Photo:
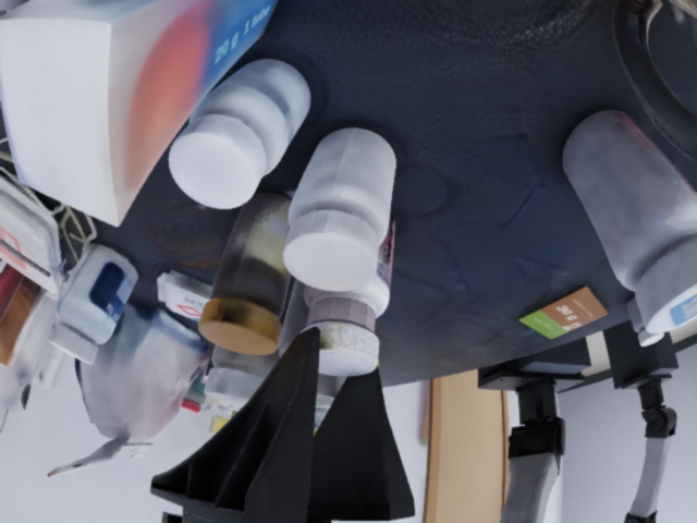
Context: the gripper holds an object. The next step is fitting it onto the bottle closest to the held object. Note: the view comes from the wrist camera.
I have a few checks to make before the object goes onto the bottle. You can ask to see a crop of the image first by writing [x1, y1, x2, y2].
[290, 290, 400, 400]
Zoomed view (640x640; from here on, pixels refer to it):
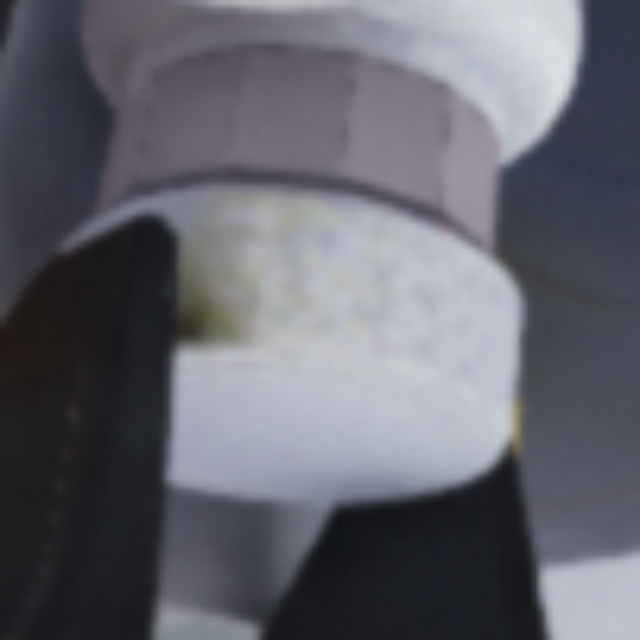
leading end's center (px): [294, 278]
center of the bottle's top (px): [295, 257]
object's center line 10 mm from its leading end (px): [280, 395]
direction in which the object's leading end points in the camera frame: [0.10, -0.79, 0.60]
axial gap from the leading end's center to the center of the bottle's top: 1.0 mm
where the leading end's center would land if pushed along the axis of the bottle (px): [295, 266]
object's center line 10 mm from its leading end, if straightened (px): [278, 395]
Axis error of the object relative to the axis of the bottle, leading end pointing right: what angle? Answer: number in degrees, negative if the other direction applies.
-1
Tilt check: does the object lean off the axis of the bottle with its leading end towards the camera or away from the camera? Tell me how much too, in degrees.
1 deg away
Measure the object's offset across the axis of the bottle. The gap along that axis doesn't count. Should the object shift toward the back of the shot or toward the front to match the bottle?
Toward the front
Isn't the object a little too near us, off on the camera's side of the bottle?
No
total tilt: 1 deg
